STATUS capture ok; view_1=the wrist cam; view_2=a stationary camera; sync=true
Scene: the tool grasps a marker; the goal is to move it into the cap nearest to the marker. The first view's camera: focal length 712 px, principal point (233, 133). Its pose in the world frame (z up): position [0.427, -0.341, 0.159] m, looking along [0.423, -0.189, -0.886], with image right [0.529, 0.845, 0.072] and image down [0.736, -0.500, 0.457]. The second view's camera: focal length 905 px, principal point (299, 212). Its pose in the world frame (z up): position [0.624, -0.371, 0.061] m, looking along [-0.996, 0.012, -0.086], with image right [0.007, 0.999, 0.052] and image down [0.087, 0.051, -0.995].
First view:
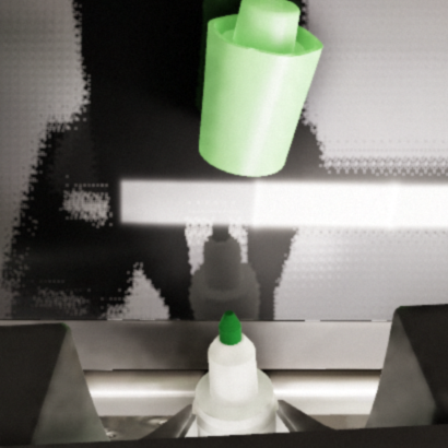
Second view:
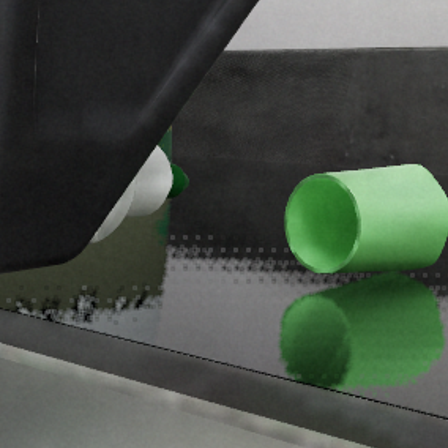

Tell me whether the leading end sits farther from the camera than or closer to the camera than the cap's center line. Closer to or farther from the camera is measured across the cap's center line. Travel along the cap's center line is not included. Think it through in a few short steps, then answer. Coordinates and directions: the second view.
The second view: leading end at (184, 182), cap at (321, 223)
The first view: leading end at (228, 312), cap at (241, 153)
Let g be the gap along the axis, d the offset away from the second view's camera, and s the offset downward in the second view
s ≈ -6.6 mm
In the second view it looks 17.0 mm out along the axis: 0.64 g + 0.77 d + 0.03 s = 17.0
In the first view it looks 30.0 mm out along the axis: 0.88 g + 0.02 d - 0.47 s = 30.0
Solving: g = 30.6 mm, d = -3.1 mm
So: Closer

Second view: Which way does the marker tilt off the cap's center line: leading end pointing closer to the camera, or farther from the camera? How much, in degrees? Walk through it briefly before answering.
If it were straight, the marker would be seen about 48° from end-on
It's seen about 36° from end-on
Its rear end leans 48 - 36 = 12° closer to the camera, so its leading end points farther from the camera
So: Farther, 12°

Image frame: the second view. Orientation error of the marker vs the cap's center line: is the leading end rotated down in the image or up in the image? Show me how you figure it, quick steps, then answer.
Leading end at (184, 182)
10 mm back along its center line: (134, 177)
If it were straight, that would be at (121, 183)
The difference has a component of 4.4 px up in the image
At about 8.43 px/mm, that's 4.4 / 8.43 = 0.5 mm
Its rear end leans asin(0.5 / 10) = 3° that way, so its leading end points down in the image
So: Down
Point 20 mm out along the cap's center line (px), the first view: (224, 244)
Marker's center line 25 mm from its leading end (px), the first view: (235, 413)
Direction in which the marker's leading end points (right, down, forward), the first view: [-0.05, -0.92, -0.39]
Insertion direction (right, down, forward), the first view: [0.16, -0.88, -0.45]
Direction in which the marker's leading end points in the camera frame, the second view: [0.48, 0.02, 0.88]
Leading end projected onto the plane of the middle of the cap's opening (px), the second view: (334, 180)
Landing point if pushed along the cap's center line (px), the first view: (257, 175)

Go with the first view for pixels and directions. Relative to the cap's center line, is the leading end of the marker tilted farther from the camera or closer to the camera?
Farther
